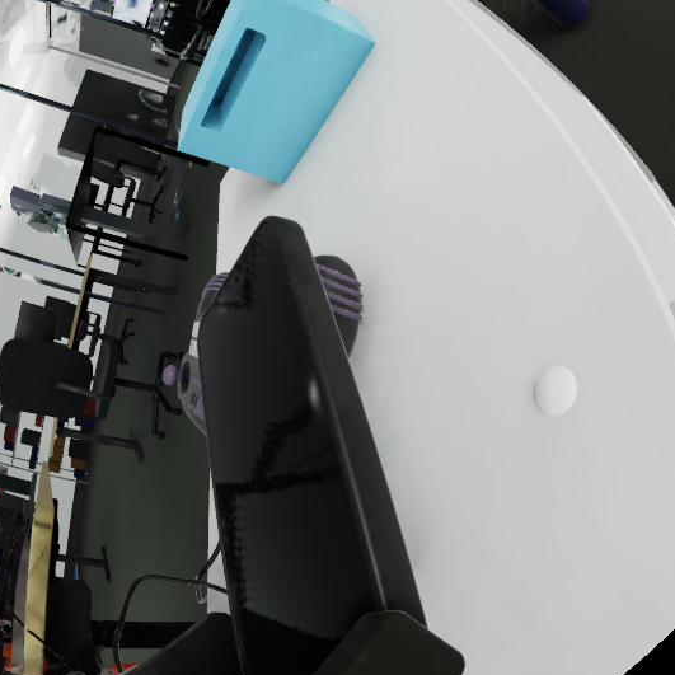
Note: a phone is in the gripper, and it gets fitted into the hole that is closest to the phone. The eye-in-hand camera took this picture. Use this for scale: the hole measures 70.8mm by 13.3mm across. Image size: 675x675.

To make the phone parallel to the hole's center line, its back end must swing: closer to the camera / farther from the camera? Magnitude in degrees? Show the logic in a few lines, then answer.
If it were straight, the phone would be seen about 54° from end-on
It's seen about 51° from end-on
Its back end leans 54 - 51 = 3° closer to the camera, so its leading end points farther from the camera
Final answer: farther, 3°

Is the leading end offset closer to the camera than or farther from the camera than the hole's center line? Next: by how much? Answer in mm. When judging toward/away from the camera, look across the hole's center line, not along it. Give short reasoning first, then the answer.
Leading end at (239, 276), hole at (232, 83)
Gap along the axis ≈ 136.2 mm
Pushed straight in, it lands at (232, 82)
Its miss has a component of 0.6 px closer to the camera
Scale that way ≈ 1.5 px/mm
Offset = 0.6 / 1.5 = 0.4 mm
Final answer: closer, 0.4 mm

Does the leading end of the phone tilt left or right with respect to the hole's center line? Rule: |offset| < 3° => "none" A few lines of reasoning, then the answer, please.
Leading end at (239, 276)
50 mm back along its center line: (265, 413)
If it were straight, that would be at (244, 419)
The difference has a component of 20.5 px right
At about 3.67 px/mm, that's 20.5 / 3.67 = 5.6 mm
Its back end leans asin(5.6 / 50) = 6° that way, so its leading end points left
Final answer: left

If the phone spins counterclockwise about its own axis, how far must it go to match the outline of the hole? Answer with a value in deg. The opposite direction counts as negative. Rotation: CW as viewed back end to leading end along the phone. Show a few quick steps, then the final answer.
Across its leading end, its midline runs from (226, 273) to (252, 278)
Matched to the hole, that would run from (226, 273) to (252, 278)
So it's rolled about 0°
Final answer: 0

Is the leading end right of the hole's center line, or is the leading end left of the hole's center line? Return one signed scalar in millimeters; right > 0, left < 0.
0.1

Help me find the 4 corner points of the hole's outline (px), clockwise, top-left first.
(246, 26), (268, 35), (219, 132), (199, 125)

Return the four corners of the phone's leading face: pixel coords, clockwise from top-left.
(263, 212), (290, 218), (221, 323), (198, 320)

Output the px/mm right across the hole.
1.7
